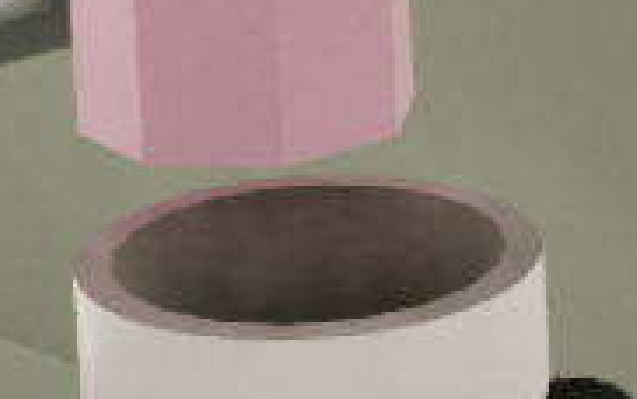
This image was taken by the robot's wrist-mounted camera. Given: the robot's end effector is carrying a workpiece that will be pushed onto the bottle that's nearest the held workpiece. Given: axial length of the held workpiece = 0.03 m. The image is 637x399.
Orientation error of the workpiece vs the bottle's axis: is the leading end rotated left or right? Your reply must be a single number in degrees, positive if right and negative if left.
0
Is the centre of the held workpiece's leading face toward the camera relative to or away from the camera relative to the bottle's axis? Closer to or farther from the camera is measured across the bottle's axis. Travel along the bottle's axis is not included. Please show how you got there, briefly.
Leading end at [307, 246], bottle at [250, 114]
Gap along the axis ≈ 4.7 mm
Pushed straight on, it lands at [302, 156]
Its miss has a component of 44.7 px toward the camera
Scale that way ≈ 5.82 px/mm
Offset = 44.7 / 5.82 = 7.7 mm
Answer: Toward
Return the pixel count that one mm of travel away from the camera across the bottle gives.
5.4
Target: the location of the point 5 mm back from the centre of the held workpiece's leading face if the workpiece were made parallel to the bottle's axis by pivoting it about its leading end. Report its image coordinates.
[313, 342]
